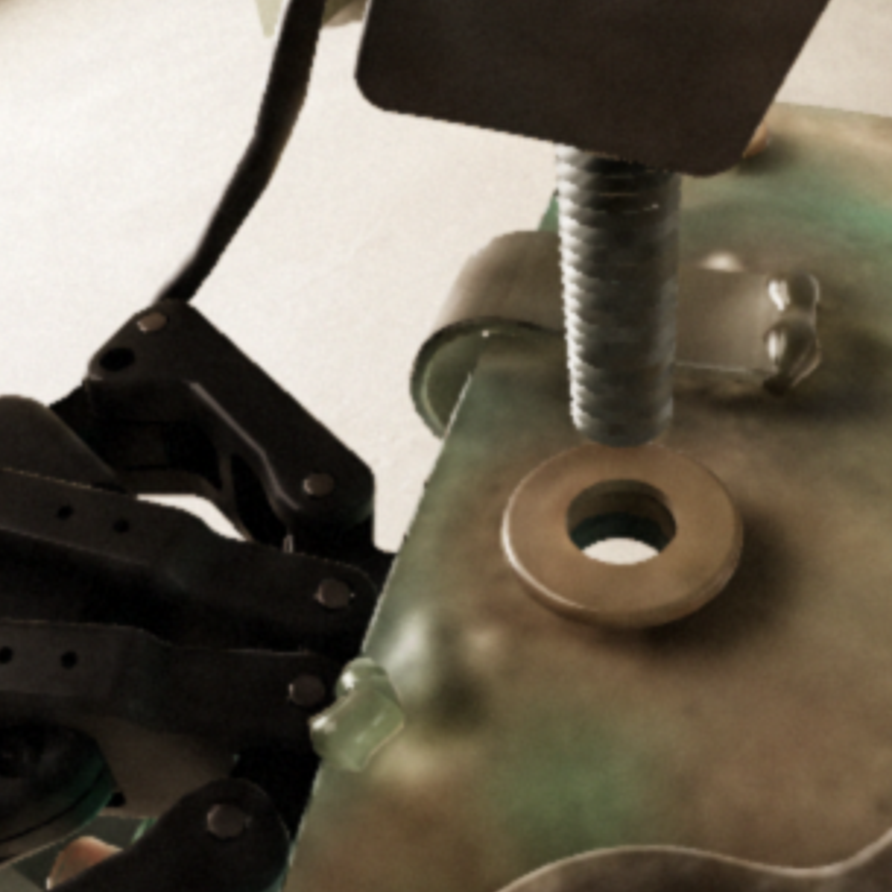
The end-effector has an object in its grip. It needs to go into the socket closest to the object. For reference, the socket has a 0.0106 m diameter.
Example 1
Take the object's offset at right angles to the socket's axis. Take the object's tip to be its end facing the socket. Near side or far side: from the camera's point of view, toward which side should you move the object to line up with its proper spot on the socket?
Near side
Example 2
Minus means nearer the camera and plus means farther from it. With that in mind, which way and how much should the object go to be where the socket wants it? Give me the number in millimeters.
-2.6 mm
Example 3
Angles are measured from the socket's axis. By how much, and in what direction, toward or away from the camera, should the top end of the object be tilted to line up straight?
6° away from the camera
